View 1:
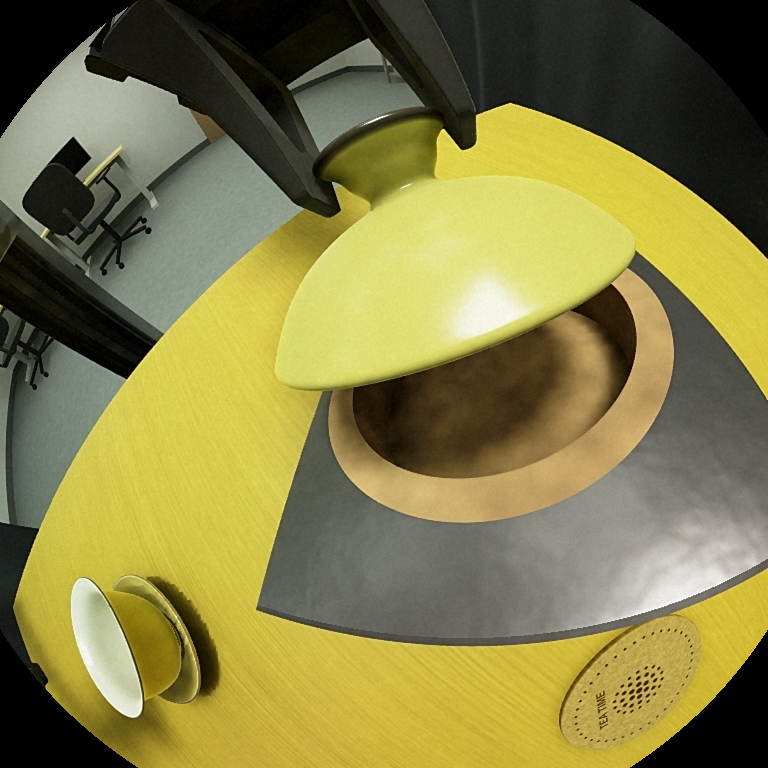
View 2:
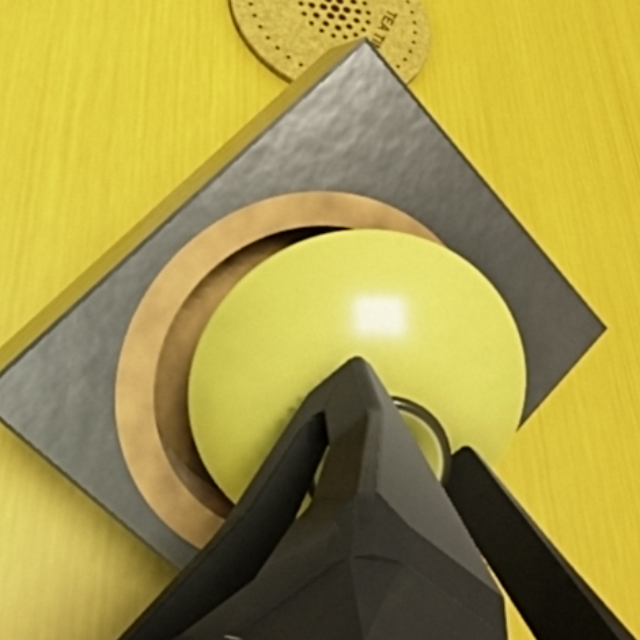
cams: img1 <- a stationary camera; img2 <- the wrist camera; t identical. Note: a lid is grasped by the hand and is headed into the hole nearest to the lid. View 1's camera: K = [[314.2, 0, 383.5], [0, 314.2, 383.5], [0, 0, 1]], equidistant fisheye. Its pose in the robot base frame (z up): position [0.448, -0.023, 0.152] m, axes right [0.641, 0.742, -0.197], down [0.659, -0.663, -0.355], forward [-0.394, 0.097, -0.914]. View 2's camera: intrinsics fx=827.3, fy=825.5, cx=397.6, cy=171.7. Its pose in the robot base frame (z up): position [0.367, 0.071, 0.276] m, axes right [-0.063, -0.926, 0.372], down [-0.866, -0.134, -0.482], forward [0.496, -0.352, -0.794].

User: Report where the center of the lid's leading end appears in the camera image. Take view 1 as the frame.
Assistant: (445, 283)
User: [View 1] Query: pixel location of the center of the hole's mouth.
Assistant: (480, 336)
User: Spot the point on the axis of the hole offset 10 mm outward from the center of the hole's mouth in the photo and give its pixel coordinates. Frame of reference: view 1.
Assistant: (466, 305)
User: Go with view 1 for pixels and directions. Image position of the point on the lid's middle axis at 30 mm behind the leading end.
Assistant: (382, 152)
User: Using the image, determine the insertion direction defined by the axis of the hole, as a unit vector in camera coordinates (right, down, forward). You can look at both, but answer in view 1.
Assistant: [0.51, 0.65, 0.57]
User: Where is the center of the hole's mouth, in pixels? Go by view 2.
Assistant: (316, 381)
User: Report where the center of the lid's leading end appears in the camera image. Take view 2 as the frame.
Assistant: (361, 390)
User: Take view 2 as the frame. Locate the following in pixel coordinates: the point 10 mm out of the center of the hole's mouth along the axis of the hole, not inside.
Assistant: (327, 393)
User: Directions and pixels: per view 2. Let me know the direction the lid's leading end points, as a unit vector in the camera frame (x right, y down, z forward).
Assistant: [-0.15, -0.19, 0.97]
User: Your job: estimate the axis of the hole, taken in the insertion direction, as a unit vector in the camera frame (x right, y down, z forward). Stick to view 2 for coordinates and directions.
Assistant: [-0.35, -0.05, 0.94]
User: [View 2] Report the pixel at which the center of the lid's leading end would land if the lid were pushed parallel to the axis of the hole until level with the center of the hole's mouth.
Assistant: (336, 366)
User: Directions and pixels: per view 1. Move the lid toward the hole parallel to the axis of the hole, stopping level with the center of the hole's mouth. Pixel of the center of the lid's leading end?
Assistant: (479, 352)
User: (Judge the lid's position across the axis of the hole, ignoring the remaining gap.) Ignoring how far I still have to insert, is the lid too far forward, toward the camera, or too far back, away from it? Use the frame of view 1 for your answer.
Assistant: It's too far forward.
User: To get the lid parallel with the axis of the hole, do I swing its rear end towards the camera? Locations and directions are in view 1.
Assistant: yes
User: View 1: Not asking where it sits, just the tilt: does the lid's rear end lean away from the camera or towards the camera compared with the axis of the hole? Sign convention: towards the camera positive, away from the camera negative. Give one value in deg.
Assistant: -13.7
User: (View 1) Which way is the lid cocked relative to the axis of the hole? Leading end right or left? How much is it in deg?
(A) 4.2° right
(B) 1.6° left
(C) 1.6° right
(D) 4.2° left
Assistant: D
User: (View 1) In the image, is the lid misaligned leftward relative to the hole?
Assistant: Yes
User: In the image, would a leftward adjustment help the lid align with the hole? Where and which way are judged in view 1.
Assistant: No
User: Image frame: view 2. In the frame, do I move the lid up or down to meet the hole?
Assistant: down
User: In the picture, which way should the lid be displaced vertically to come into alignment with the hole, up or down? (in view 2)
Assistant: Down
